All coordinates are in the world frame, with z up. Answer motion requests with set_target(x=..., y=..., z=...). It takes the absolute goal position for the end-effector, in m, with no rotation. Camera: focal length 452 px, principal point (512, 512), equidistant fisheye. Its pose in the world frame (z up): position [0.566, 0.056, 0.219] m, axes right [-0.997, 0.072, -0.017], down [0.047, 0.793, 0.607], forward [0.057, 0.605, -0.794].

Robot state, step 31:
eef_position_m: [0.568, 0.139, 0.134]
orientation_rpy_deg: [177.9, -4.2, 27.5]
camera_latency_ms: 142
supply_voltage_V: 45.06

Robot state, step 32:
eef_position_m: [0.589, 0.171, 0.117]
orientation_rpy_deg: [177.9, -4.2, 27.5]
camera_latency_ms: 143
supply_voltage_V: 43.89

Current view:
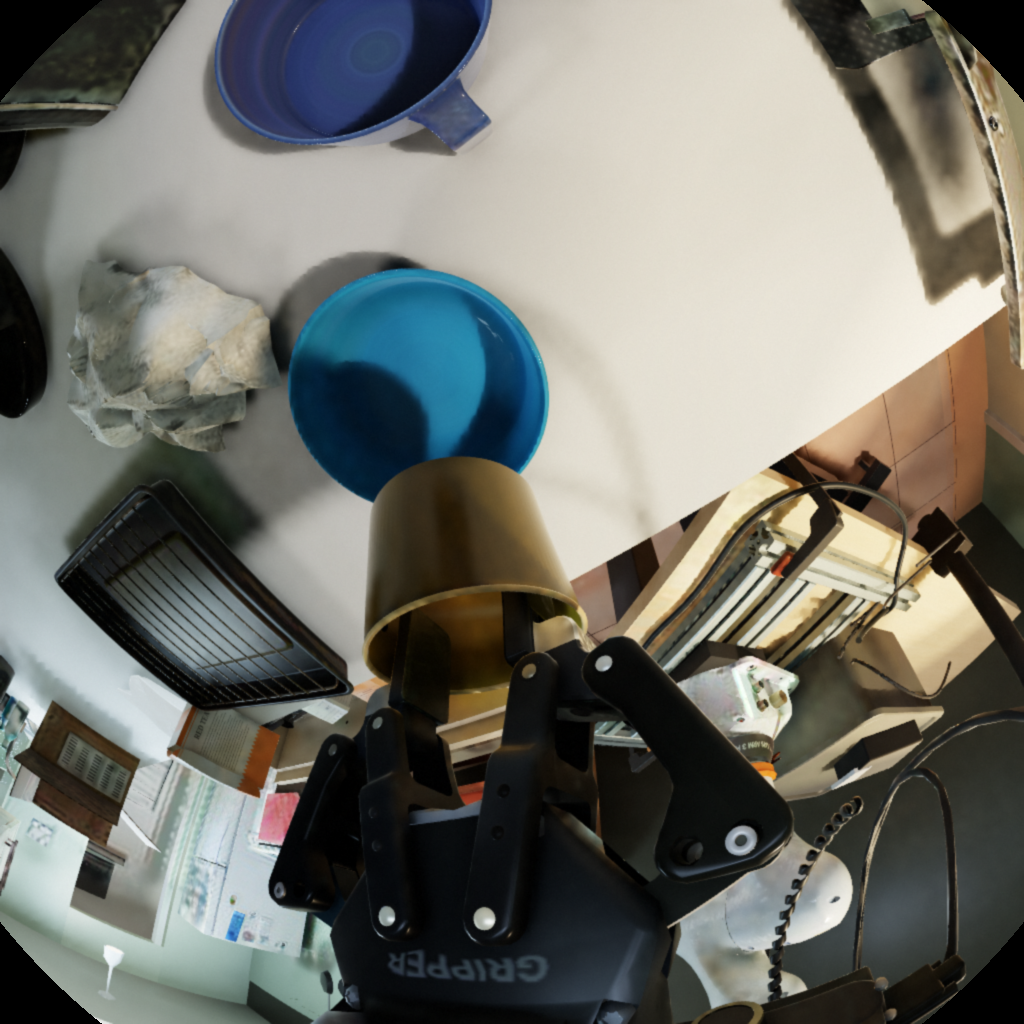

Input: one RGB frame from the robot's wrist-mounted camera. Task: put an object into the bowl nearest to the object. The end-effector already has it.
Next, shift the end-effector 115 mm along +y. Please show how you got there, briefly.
Now at [0.589, 0.171, 0.117]
Move by [0.000, 0.115, 0.000]
x: 0.589 + 0.000 = 0.589
y: 0.171 + 0.115 = 0.286
z: 0.117 + 0.000 = 0.117
Answer: set_target(x=0.589, y=0.286, z=0.117)

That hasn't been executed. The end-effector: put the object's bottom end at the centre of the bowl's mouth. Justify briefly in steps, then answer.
Now at [0.589, 0.171, 0.117]
Move by [0.020, -0.031, -0.041]
x: 0.589 + 0.020 = 0.609
y: 0.171 - 0.031 = 0.140
z: 0.117 - 0.041 = 0.076
Answer: set_target(x=0.609, y=0.140, z=0.076)
